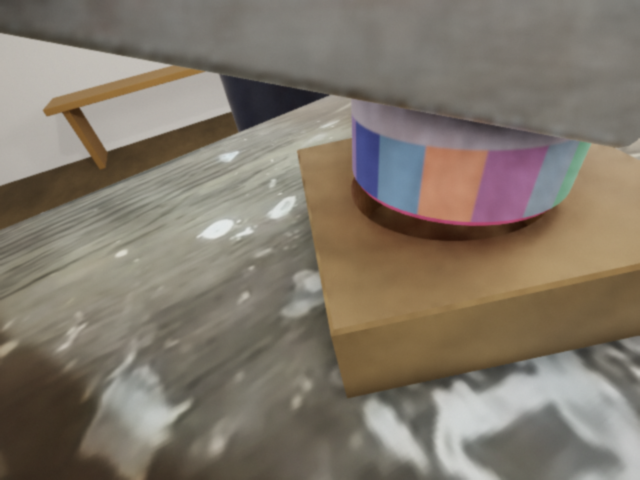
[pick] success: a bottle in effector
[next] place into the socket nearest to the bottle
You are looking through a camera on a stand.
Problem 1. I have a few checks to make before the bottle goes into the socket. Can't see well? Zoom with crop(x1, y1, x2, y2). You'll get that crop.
crop(260, 20, 640, 400)
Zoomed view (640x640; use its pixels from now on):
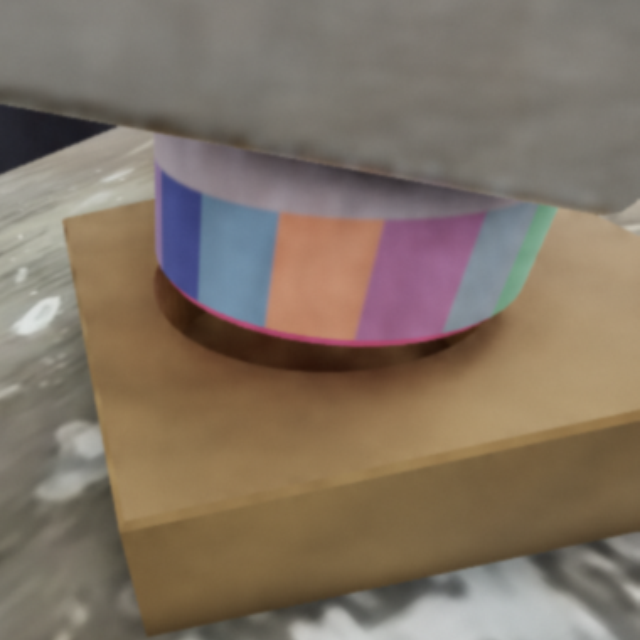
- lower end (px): (321, 258)
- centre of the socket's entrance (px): (310, 269)
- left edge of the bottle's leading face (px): (164, 246)
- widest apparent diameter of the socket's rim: 346 px
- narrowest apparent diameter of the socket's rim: 171 px
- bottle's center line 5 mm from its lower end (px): (328, 219)
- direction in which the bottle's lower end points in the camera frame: [0.08, 0.78, 0.62]
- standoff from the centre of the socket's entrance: 3.8 mm
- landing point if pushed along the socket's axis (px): (319, 285)
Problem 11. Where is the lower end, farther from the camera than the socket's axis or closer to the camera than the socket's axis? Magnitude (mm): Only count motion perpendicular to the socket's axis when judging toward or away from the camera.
closer, 3.9 mm
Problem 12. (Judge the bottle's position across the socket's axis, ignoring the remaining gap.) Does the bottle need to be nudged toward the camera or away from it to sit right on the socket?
Away from it
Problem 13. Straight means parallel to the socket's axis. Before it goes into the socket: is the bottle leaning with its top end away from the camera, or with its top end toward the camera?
away
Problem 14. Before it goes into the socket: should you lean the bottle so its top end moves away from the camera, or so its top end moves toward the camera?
toward
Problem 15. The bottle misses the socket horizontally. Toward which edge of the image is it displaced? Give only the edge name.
right
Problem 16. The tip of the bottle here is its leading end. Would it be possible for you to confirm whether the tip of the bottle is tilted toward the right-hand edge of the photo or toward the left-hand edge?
It is tilted toward the left-hand edge.
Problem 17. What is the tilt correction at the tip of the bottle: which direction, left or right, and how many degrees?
Right, 5°
